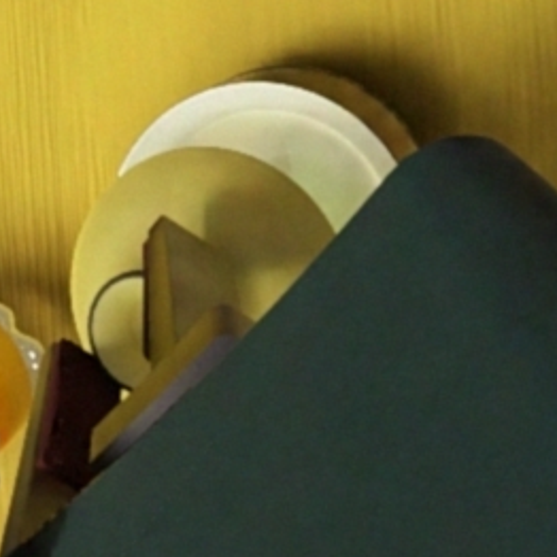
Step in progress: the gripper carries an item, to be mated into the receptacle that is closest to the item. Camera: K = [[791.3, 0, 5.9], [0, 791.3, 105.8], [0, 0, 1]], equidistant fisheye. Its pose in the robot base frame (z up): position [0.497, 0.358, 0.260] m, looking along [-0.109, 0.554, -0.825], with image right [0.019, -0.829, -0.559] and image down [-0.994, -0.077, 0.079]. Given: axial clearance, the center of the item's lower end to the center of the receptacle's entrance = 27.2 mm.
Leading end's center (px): (204,301)
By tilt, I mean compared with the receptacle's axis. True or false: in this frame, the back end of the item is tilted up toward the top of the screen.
True
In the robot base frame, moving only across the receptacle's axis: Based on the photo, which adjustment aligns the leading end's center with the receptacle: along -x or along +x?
+x
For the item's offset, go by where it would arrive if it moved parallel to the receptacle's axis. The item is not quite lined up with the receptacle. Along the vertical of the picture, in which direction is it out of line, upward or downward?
Downward
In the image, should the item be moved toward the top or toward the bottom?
Top
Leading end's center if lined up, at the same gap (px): (222,278)
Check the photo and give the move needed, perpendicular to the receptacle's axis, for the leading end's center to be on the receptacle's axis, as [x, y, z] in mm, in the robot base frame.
[6.4, -4.2, 0.0]
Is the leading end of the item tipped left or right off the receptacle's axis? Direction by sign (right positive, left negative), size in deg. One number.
4
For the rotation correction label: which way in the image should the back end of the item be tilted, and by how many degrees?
Right, 4°
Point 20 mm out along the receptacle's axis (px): (232,270)
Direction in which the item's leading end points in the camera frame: [0.62, -0.02, 0.79]
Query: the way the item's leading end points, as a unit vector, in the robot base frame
[-0.05, -0.07, -1.00]
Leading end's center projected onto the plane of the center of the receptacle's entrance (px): (238,271)
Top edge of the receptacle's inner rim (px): (262,87)
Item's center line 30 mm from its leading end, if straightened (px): (154,343)
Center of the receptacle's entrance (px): (255,251)
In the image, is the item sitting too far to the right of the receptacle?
No
